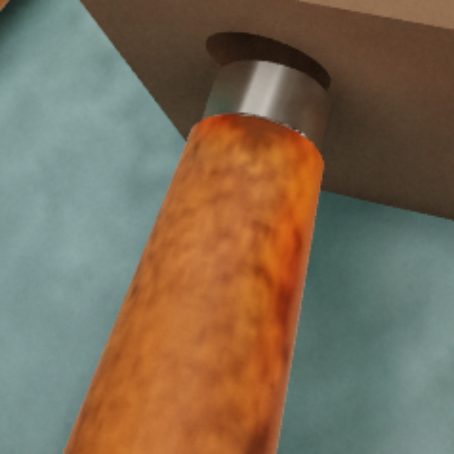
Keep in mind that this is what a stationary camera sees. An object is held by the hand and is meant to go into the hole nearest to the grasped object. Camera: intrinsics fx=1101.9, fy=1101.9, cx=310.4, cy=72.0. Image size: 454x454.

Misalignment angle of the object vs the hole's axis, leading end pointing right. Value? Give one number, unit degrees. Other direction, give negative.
-2.9
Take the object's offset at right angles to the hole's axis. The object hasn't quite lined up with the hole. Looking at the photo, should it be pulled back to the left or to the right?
It should be pulled back to the left.
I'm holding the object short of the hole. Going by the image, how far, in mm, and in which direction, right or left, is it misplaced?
2.0 mm, right
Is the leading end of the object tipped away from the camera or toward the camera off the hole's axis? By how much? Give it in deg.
away, 8.5°
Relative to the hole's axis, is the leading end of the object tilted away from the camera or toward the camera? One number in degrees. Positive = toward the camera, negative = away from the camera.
-8.5
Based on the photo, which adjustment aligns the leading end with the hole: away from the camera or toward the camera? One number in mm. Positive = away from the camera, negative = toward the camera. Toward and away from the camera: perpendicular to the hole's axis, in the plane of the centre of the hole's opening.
0.6
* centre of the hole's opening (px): (267, 64)
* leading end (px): (275, 83)
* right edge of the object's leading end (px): (331, 100)
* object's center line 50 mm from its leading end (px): (181, 421)
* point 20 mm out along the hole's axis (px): (224, 188)
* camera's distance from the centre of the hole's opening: 16.4 cm
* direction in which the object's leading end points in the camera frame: [0.22, -0.84, 0.50]
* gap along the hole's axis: 2.8 mm
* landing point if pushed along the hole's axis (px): (281, 67)
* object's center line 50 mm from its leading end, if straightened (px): (159, 422)
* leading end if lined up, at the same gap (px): (262, 80)
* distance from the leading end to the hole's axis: 2.1 mm
